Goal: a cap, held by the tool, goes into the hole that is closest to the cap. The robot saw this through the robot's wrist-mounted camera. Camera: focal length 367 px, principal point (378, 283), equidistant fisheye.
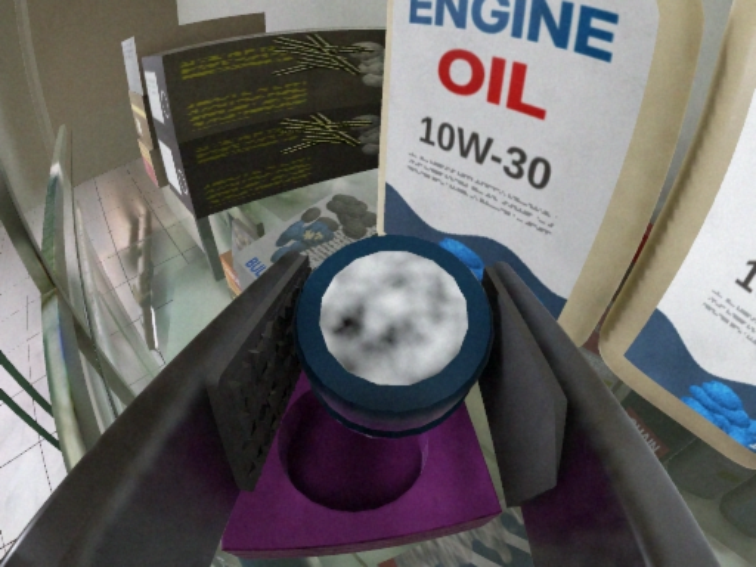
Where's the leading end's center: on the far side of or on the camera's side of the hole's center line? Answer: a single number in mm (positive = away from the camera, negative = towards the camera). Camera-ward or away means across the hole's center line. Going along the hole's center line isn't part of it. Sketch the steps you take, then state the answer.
Leading end at (390, 355), hole at (352, 439)
Gap along the axis ≈ 26.9 mm
Pushed straight in, it lands at (386, 407)
Its miss has a component of 32.2 px away from the camera
Scale that way ≈ 2.95 px/mm
Offset = 32.2 / 2.95 = 10.9 mm
=> +10.9
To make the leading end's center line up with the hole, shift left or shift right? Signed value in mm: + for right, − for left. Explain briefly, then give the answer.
Leading end at (390, 355), hole at (352, 439)
Gap along the axis ≈ 26.9 mm
Pushed straight in, it lands at (386, 407)
Its miss has a component of 32.9 px right
Scale that way ≈ 3.38 px/mm
Offset = 32.9 / 3.38 = 9.7 mm
=> -9.7
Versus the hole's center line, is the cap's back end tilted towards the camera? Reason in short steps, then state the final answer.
Leading end at (390, 355)
20 mm back along its center line: (393, 323)
If it were straight, that would be at (396, 297)
The difference has a component of 22.3 px towards the camera
At about 3.54 px/mm, that's 22.3 / 3.54 = 6.3 mm
Its back end leans asin(6.3 / 20) = 18° that way, so its leading end points away from the camera
=> yes
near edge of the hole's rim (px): (349, 512)
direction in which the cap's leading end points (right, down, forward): [0.01, 0.50, 0.87]
